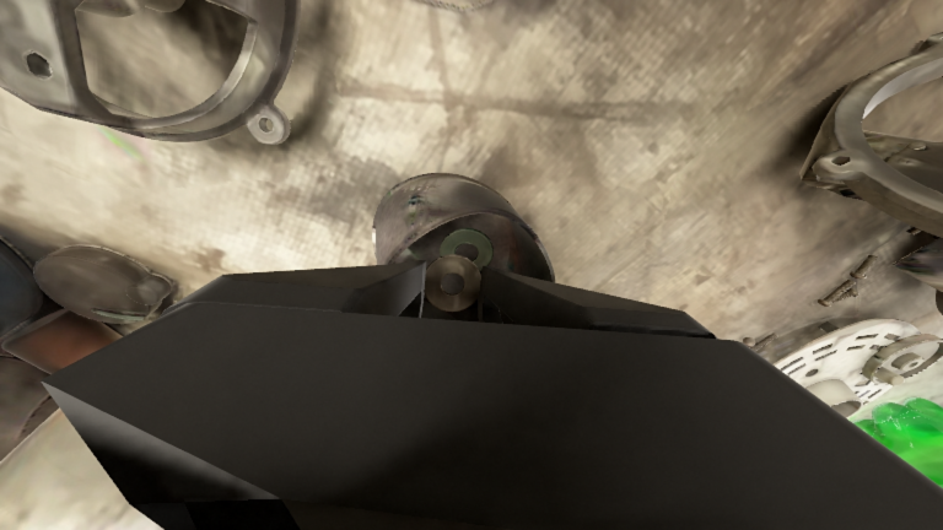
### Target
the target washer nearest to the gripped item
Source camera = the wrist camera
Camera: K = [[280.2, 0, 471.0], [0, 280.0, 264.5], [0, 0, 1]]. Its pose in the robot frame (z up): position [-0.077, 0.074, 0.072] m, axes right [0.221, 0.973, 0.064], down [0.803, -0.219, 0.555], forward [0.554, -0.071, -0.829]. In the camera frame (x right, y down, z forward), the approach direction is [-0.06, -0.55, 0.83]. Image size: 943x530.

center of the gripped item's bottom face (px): (452, 282)
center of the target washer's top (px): (466, 253)
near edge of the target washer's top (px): (465, 229)
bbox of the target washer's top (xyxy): [439, 229, 493, 275]
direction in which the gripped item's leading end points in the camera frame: [-0.08, -0.24, 0.97]
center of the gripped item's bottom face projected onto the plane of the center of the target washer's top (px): (452, 249)
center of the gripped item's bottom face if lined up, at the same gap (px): (470, 287)
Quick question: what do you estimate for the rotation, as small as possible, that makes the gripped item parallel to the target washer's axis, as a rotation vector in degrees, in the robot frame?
[5, 19, 0]
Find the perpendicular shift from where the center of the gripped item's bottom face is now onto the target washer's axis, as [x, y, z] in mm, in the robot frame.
[4.1, 6.3, 0.0]
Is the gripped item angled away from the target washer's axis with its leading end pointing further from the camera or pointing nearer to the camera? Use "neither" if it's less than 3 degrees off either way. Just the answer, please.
further
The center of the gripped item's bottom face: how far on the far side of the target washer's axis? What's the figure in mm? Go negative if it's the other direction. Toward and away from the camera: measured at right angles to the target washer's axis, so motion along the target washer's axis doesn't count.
-2.8
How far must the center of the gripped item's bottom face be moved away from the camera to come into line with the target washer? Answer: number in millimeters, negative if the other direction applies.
2.8
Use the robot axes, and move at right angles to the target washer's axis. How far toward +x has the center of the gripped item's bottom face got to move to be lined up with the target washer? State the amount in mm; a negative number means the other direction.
4.1
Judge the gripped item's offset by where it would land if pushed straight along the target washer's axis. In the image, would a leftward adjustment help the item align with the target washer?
No
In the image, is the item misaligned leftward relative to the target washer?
Yes
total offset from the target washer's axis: 7.5 mm
